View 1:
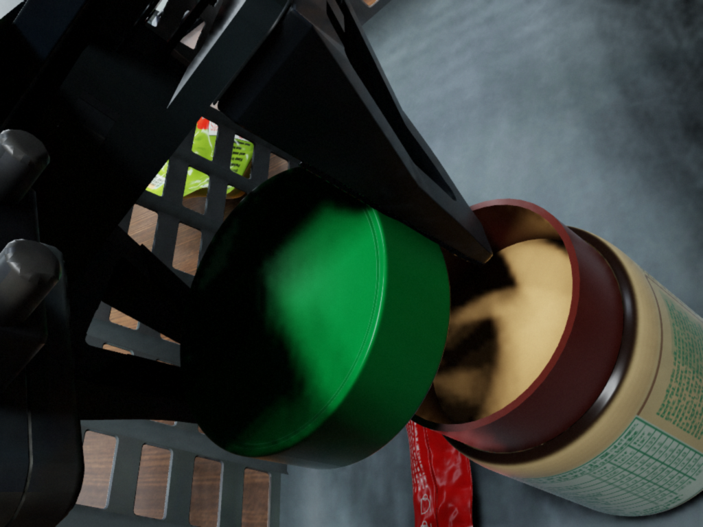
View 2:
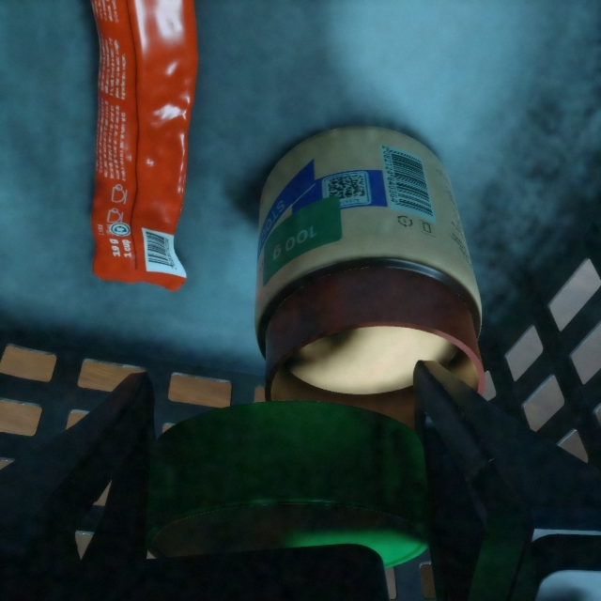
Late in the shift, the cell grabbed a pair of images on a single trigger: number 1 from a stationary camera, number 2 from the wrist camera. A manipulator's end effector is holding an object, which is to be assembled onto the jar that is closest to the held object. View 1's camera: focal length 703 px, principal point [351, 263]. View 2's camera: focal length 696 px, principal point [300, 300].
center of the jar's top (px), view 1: [467, 309]
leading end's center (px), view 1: [335, 325]
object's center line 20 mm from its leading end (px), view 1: [272, 303]
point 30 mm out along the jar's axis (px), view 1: [380, 258]
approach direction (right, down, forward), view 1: [0.71, 0.40, 0.58]
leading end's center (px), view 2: [288, 460]
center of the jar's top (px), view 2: [374, 394]
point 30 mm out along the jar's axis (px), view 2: [384, 496]
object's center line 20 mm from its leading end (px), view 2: [288, 543]
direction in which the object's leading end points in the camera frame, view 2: [-0.02, -0.82, 0.57]
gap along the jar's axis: 21.5 mm
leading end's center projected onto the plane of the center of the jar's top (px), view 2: [288, 388]
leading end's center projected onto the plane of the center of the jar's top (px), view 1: [396, 355]
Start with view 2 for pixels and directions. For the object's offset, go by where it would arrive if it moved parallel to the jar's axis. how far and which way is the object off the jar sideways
22.8 mm left
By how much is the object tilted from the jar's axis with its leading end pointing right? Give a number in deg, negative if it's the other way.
-0.2
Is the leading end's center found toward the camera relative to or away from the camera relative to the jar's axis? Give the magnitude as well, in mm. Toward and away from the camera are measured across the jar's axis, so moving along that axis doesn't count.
toward, 4.3 mm
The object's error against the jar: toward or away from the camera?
Toward
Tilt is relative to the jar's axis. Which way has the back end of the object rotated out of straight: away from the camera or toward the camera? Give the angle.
Away from the camera, 8.8°
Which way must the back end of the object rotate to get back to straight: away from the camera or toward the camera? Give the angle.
Toward the camera, 8.8°
